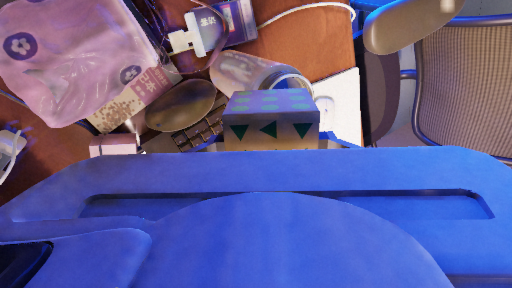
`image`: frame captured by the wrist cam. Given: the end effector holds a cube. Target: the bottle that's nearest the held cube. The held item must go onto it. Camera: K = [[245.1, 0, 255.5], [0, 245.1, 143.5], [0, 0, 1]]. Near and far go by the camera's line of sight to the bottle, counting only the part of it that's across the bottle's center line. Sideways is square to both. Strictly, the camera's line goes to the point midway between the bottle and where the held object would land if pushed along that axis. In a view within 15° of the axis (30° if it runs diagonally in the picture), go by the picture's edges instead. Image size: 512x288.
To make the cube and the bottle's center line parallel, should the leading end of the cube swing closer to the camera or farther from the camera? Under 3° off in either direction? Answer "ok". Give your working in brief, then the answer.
Leading end at (270, 123)
30 mm back along its center line: (271, 138)
If it were straight, that would be at (288, 137)
The difference has a component of 11.5 px closer to the camera
At about 1.11 px/mm, that's 11.5 / 1.11 = 10.4 mm
Its rear end leans asin(10.4 / 30) = 20° that way, so its leading end points farther from the camera
Answer: Closer
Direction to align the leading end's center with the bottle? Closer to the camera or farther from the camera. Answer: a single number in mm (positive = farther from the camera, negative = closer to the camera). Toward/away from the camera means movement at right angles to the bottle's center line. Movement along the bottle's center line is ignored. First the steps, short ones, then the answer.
Leading end at (270, 123), bottle at (290, 103)
Gap along the axis ≈ 22.1 mm
Pushed straight on, it lands at (260, 115)
Its miss has a component of 19.2 px closer to the camera
Scale that way ≈ 0.92 px/mm
Offset = 19.2 / 0.92 = 20.9 mm
Answer: 20.9
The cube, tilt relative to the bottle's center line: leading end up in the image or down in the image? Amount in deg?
14° up
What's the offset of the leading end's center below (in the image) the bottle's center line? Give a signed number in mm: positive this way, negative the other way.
23.5
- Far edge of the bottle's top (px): (308, 116)
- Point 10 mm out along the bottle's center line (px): (295, 106)
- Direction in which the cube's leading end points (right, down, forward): [0.05, -0.44, 0.90]
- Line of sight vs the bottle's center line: 35°
